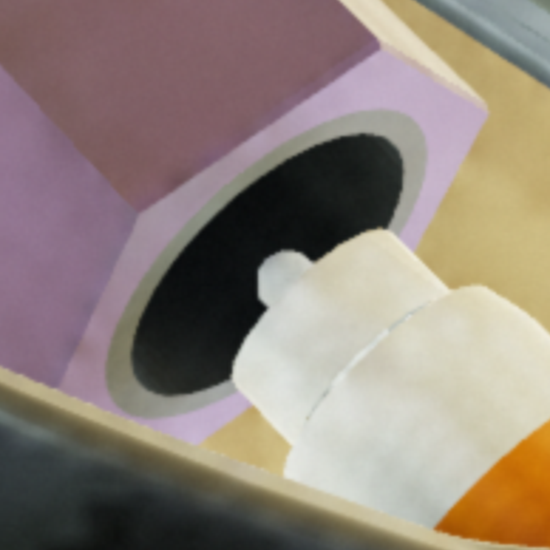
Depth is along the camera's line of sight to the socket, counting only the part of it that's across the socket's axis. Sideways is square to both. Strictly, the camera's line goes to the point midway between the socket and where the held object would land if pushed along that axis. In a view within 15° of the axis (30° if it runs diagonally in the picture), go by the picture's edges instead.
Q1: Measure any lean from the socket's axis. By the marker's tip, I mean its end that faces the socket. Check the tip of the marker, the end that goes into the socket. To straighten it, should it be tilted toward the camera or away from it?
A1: Away from it
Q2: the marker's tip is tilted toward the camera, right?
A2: yes
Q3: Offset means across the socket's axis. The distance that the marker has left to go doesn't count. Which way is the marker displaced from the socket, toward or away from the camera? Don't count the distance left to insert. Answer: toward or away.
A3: toward
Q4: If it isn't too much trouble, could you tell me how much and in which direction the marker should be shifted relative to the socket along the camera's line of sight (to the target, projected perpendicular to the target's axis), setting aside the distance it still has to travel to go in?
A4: 5.2 mm away from the camera
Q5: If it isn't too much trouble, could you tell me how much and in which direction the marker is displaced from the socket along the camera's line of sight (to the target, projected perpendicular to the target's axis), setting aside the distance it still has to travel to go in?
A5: 5.2 mm toward the camera
